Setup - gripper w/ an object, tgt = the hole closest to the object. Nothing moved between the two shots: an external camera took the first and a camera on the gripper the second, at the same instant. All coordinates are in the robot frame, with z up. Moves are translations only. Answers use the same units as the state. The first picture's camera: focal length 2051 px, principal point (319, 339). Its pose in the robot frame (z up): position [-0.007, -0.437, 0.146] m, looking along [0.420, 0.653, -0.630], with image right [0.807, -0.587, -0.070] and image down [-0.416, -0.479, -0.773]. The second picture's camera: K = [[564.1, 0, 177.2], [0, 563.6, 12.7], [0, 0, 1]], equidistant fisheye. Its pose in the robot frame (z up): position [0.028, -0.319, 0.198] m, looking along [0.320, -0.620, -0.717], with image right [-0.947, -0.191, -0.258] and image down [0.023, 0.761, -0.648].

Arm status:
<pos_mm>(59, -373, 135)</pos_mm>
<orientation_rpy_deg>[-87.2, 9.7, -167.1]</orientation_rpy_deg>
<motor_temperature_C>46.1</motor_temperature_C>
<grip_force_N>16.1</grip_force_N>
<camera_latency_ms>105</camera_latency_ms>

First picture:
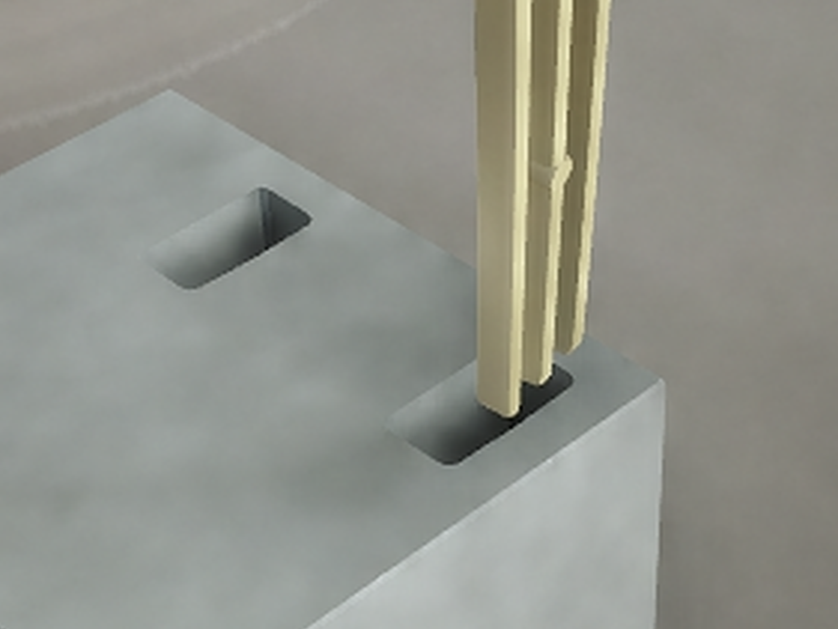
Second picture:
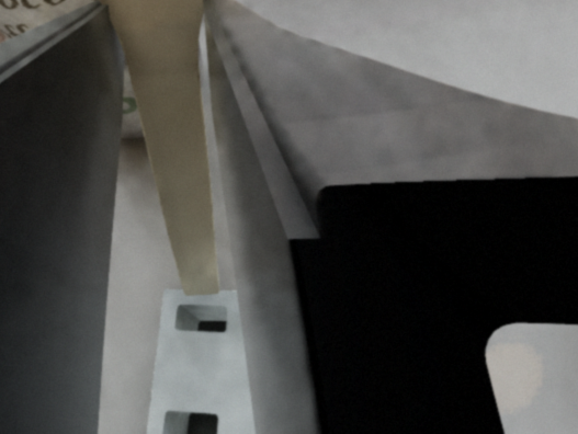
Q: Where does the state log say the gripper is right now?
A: (59, -373, 135)
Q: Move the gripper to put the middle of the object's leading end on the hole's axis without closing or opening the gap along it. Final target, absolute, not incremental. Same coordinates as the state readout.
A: (60, -366, 135)
